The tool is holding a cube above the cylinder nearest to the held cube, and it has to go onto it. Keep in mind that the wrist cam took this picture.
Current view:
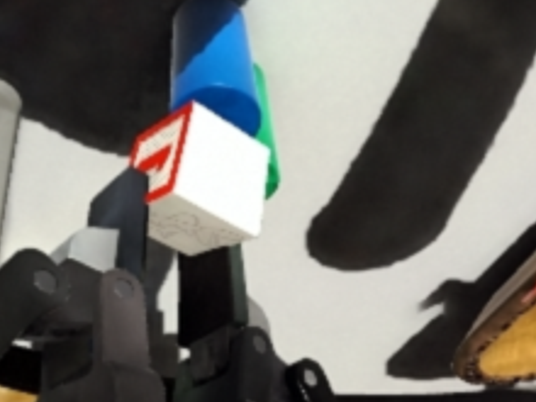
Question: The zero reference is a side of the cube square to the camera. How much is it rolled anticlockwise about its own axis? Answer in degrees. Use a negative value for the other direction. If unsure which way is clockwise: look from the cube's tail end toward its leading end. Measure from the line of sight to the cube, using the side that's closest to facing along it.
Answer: -33
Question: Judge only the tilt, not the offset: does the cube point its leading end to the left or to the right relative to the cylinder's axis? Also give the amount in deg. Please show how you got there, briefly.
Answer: Leading end at (202, 142)
20 mm back along its center line: (190, 198)
If it were straight, that would be at (202, 190)
The difference has a component of 12.7 px to the left
At about 3.51 px/mm, that's 12.7 / 3.51 = 3.6 mm
Its tail end leans asin(3.6 / 20) = 10° that way, so its leading end points to the right
=> right, 10°
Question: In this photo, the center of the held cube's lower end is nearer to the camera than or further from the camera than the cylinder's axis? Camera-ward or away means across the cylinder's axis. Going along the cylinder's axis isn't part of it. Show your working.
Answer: Leading end at (202, 142), cylinder at (216, 121)
Gap along the axis ≈ 7.5 mm
Pushed straight on, it lands at (202, 126)
Its miss has a component of 4.6 px further from the camera
Scale that way ≈ 2.36 px/mm
Offset = 4.6 / 2.36 = 1.9 mm
=> further
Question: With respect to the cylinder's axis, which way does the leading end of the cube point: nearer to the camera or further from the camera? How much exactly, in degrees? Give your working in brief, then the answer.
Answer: Leading end at (202, 142)
20 mm back along its center line: (190, 198)
If it were straight, that would be at (202, 190)
The difference has a component of 9.6 px further from the camera
At about 2.31 px/mm, that's 9.6 / 2.31 = 4.2 mm
Its tail end leans asin(4.2 / 20) = 12° that way, so its leading end points nearer to the camera
=> nearer, 12°
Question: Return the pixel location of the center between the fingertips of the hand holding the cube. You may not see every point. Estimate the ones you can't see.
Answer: (166, 211)
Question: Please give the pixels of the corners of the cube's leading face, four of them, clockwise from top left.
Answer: (136, 136), (194, 98), (271, 147), (209, 179)
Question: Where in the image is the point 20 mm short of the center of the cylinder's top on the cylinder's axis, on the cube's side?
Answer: (217, 166)
